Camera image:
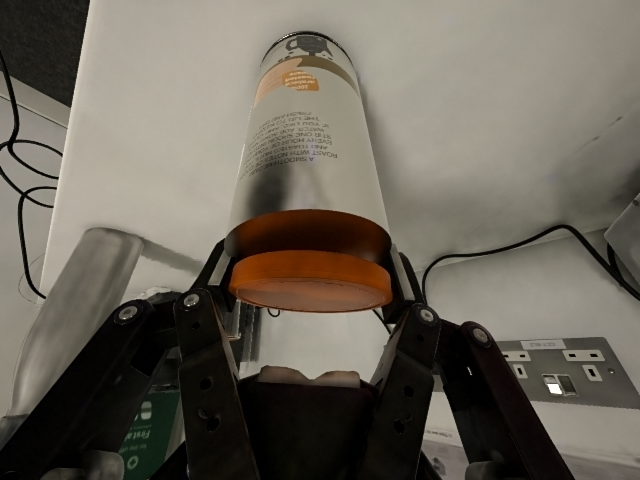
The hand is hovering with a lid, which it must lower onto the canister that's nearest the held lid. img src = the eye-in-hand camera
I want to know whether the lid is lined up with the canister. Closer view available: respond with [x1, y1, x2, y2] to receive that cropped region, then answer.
[130, 80, 420, 370]
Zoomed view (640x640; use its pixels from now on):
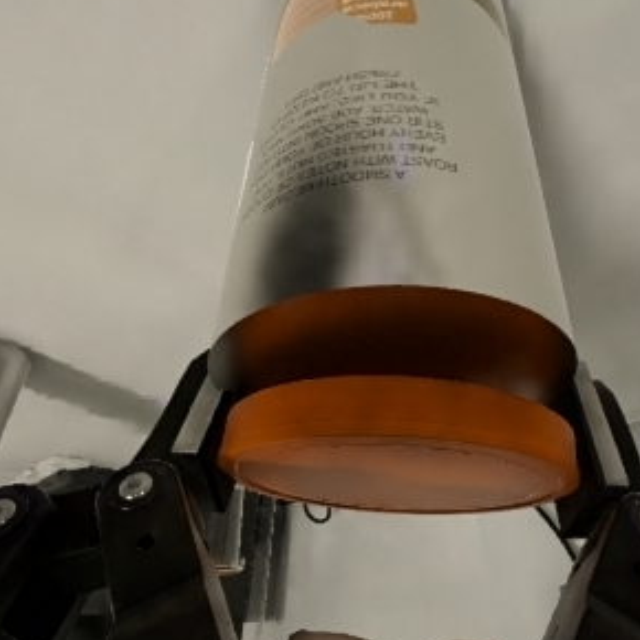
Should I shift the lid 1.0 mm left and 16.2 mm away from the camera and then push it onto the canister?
Not yet. That move goes the wrong way. Tilt the lid's back end 4° right, pivoting on its leading end. Shift the lid 1.0 mm left and 16.2 mm towards the camera. Then push it straight on.
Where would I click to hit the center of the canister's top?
(396, 388)
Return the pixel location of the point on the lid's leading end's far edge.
(401, 480)
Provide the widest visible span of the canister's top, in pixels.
371 px
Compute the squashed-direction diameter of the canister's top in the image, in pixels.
156 px
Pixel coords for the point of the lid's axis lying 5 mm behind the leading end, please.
(400, 466)
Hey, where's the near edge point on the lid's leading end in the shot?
(401, 375)
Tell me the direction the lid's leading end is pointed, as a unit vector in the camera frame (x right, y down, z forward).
[0.04, -0.89, 0.46]
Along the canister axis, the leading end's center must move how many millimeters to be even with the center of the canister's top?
7.0 mm
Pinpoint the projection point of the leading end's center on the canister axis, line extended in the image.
(396, 420)
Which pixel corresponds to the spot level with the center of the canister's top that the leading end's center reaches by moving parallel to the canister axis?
(401, 415)
